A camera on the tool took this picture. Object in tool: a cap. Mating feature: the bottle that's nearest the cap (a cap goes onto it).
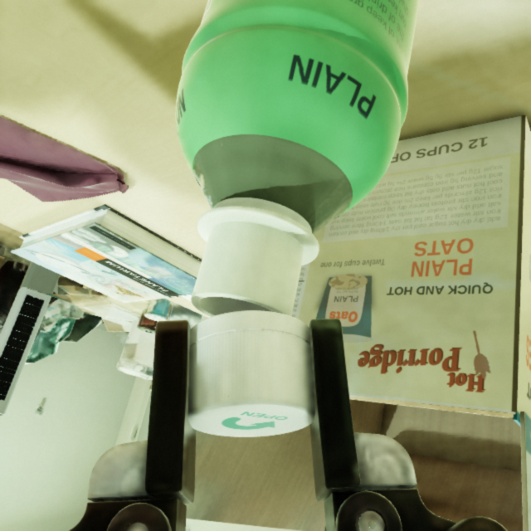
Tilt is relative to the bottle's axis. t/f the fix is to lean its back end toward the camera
false
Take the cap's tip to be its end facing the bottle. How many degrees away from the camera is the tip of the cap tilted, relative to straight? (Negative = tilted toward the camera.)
11°
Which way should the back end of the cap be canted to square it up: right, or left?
It should be canted left.
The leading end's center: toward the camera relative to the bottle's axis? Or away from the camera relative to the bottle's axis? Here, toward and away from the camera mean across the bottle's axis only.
Away
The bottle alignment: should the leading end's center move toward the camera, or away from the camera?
Toward
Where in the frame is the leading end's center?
(249, 337)
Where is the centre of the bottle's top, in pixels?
(240, 313)
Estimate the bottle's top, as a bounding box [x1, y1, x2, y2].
[191, 293, 290, 330]
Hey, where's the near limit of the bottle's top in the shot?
(242, 297)
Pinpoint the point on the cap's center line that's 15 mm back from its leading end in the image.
(251, 397)
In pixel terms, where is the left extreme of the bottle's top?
(190, 301)
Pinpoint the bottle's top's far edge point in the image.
(237, 326)
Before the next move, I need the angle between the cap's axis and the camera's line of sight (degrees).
66°
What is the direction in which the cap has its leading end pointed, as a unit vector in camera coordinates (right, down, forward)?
[-0.03, -0.85, 0.52]
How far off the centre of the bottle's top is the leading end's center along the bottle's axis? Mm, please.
5.0 mm
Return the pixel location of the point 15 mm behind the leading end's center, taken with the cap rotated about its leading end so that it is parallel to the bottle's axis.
(235, 398)
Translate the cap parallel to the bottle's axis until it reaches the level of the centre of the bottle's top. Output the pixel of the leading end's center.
(254, 318)
